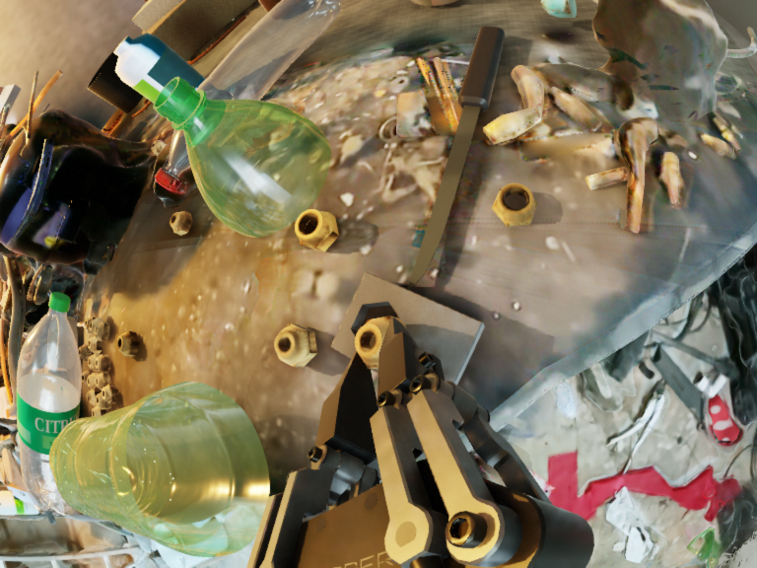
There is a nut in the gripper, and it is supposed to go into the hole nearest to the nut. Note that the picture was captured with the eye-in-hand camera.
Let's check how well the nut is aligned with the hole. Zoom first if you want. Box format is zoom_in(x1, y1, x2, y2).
zoom_in(330, 280, 470, 420)
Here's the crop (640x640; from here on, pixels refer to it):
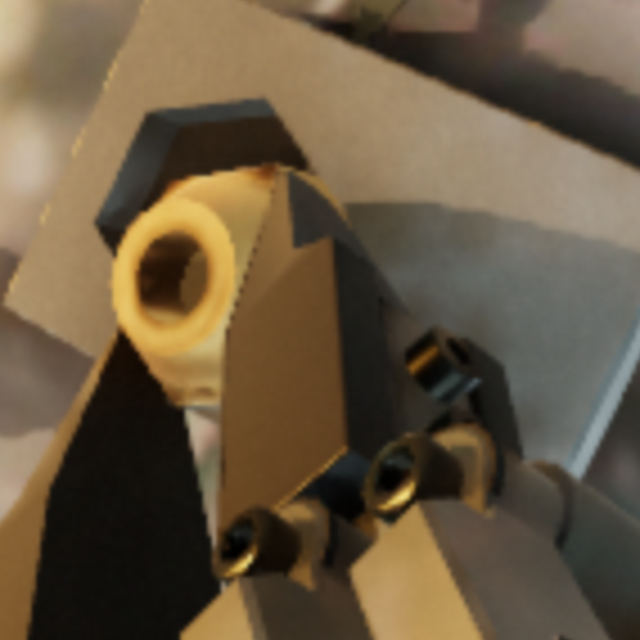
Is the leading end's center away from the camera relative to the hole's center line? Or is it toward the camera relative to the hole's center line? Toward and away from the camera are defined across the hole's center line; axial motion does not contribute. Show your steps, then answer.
Leading end at (277, 298), hole at (211, 213)
Gap along the axis ≈ 4.2 mm
Pushed straight in, it lands at (289, 299)
Its miss has a component of 93.1 px toward the camera
Scale that way ≈ 8.43 px/mm
Offset = 93.1 / 8.43 = 11.0 mm
Answer: Toward
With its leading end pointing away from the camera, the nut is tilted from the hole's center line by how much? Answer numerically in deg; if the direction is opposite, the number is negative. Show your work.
If it were straight, the nut would be seen about 18° from end-on
It's seen about 36° from end-on
Its back end leans 36 - 18 = 18° away from the camera, so its leading end points toward the camera
Answer: -18
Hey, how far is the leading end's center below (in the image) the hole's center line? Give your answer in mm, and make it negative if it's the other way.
+7.8
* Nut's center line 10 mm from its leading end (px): (222, 287)
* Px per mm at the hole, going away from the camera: 8.2
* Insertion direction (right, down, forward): [0.34, 0.21, 0.92]
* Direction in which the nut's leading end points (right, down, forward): [0.60, 0.26, 0.76]
